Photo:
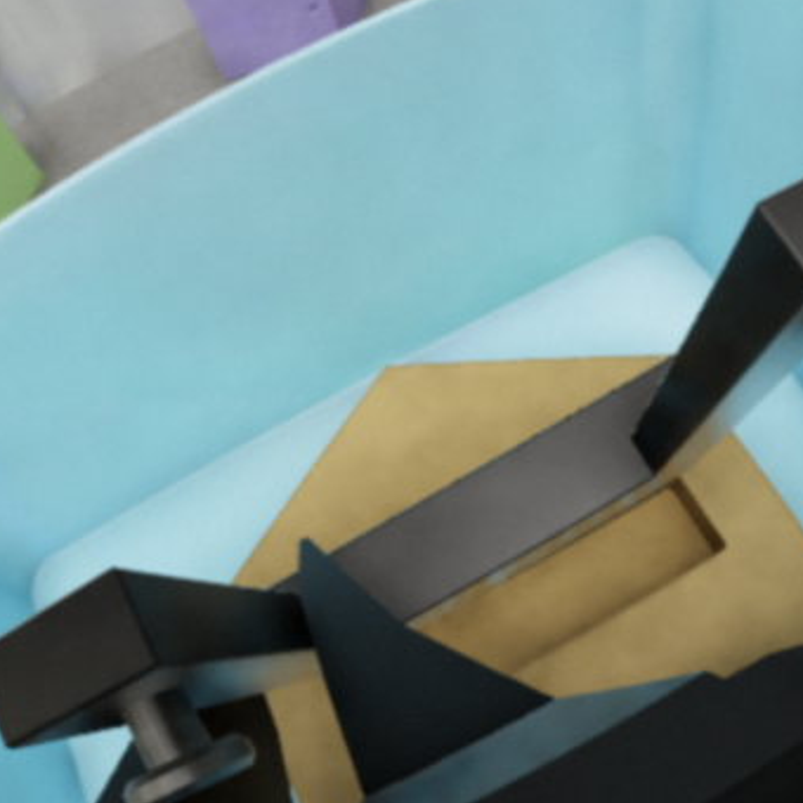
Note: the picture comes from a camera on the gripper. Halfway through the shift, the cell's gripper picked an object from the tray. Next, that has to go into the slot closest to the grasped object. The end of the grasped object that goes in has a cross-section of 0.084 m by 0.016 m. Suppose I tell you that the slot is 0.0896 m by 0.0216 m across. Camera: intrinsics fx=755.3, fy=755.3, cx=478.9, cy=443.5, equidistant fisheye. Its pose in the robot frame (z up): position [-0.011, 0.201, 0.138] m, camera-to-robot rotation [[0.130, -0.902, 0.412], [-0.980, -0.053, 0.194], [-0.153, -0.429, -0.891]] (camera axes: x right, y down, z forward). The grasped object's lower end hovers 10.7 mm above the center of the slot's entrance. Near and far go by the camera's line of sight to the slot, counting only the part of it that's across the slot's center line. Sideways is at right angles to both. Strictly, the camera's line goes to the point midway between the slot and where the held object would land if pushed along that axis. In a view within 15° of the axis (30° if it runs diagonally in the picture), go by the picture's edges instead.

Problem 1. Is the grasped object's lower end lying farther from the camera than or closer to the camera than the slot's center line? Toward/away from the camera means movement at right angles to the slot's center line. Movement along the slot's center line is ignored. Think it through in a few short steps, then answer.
Bottom at (497, 539), slot at (521, 610)
Gap along the axis ≈ 10.7 mm
Pushed straight in, it lands at (504, 554)
Its miss has a component of 58.6 px farther from the camera
Scale that way ≈ 4.49 px/mm
Offset = 58.6 / 4.49 = 13.1 mm
So: farther

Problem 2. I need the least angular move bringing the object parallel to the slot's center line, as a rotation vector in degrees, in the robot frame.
[-7, 12, 0]

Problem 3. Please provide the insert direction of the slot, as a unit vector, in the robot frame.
[0.00, 0.00, -1.00]

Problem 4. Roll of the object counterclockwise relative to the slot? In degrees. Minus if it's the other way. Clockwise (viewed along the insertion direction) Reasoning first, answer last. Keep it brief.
Across its bottom, its midline runs from (320, 639) to (670, 436)
Matched to the slot, that would run from (318, 635) to (672, 439)
So it's rolled about 1° counterclockwise
So: 1

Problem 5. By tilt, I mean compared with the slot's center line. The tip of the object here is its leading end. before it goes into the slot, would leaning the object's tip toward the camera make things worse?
no

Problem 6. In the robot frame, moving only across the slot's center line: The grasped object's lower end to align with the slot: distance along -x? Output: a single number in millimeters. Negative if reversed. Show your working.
Move right ≈ -1.3 mm, along [0.49, -0.87, 0.00]
Move farther from the camera ≈ -13.1 mm, along [0.87, 0.49, 0.00]
x: -1.3 × 0.49 + -13.1 × 0.87 = -12.0 mm
So: 12.0

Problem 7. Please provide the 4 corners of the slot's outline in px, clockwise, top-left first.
(317, 664), (674, 468), (728, 547), (357, 753)

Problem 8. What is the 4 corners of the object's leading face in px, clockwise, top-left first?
(302, 605), (650, 404), (691, 468), (338, 673)

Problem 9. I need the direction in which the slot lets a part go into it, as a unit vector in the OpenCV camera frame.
[0.15, 0.43, 0.89]

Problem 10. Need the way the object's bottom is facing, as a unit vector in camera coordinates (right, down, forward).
[0.06, 0.23, 0.97]

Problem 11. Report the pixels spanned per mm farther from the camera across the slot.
4.6

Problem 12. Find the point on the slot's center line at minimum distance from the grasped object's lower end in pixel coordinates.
(516, 598)

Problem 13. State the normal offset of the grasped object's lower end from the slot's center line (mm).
13.1 mm
